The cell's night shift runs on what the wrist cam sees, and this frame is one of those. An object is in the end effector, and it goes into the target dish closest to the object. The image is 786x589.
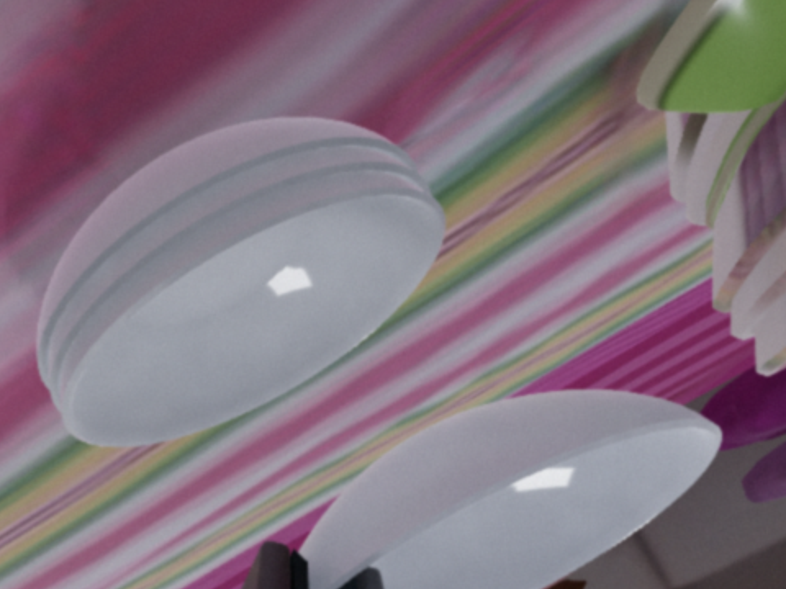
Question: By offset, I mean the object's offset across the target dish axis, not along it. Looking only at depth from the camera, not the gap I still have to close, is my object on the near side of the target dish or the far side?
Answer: It's on the near side.

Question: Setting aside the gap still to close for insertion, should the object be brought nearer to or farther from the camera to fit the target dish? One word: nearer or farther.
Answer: farther

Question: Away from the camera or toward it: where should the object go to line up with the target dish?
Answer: Away from it

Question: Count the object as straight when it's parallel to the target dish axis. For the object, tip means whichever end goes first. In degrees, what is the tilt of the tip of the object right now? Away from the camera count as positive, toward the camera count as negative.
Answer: +13.3°

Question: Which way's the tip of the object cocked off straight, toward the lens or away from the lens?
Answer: Away

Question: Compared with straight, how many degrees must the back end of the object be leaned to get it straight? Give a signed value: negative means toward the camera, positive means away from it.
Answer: +13.3°

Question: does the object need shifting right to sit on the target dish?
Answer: no

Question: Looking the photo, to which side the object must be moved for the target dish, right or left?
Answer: Left
